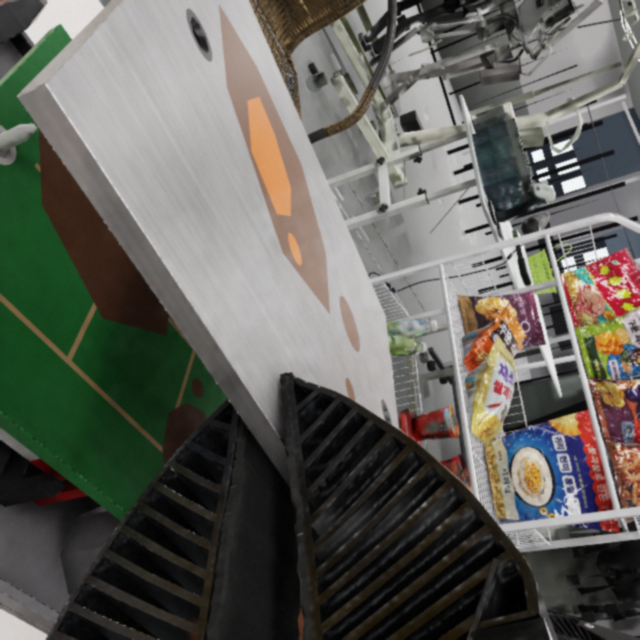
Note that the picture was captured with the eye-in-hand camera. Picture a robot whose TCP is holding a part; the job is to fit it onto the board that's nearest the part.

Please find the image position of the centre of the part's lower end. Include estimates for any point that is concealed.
x=298, y=270
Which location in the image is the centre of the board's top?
x=153, y=319
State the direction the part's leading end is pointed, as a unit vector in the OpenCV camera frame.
[-0.93, 0.29, 0.24]
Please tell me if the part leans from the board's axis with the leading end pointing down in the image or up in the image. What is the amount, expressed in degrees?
Down, 1°
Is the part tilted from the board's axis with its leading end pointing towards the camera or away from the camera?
Towards
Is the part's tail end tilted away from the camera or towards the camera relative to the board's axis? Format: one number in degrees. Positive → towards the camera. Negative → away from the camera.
-8
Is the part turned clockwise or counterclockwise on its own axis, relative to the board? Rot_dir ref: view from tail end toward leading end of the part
Clockwise
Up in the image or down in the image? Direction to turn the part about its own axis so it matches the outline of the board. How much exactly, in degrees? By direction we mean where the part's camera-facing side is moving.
Down, 3°
